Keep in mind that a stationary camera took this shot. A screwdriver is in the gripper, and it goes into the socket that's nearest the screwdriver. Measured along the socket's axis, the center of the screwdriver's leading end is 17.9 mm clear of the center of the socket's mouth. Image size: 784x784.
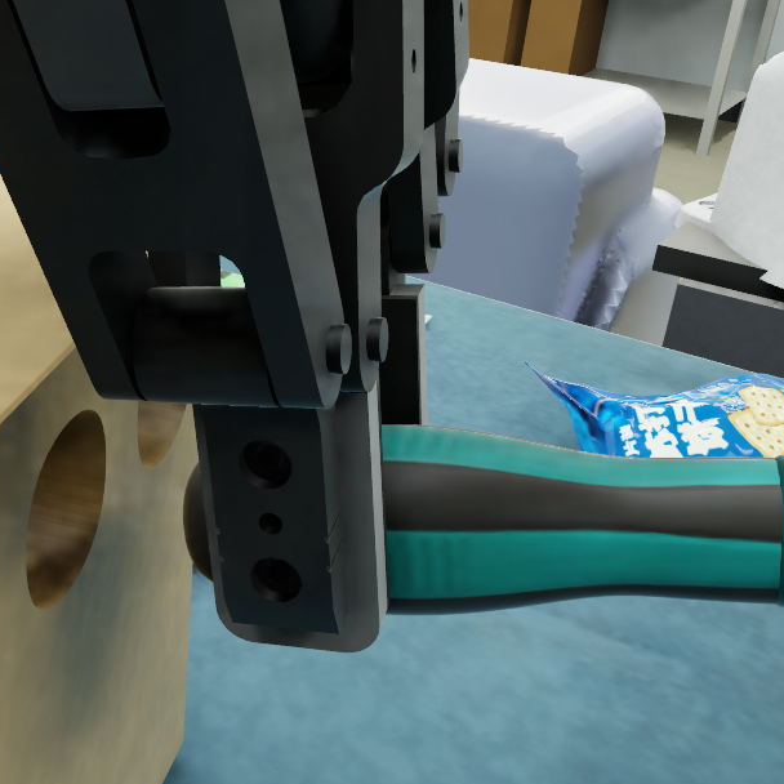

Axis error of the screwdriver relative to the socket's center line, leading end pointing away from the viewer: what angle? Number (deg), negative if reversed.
5.1
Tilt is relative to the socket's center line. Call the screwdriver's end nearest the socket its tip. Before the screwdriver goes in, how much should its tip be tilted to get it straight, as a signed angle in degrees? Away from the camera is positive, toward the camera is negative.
-5.1°
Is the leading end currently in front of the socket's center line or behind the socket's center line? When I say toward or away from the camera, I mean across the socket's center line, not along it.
behind
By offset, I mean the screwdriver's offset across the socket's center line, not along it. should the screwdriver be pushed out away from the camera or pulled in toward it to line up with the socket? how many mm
pulled in toward the camera, 4.2 mm
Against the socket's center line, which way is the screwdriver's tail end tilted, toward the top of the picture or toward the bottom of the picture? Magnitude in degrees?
up, 10.3 degrees
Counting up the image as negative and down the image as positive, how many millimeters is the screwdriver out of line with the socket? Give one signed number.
-3.7 mm
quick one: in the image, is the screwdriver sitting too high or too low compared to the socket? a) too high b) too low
a
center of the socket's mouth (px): (68, 509)
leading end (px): (195, 512)
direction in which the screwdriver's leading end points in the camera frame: [-0.94, -0.01, 0.35]
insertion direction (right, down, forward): [-0.94, -0.20, 0.29]
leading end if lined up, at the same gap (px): (182, 535)
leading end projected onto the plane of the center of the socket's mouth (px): (83, 487)
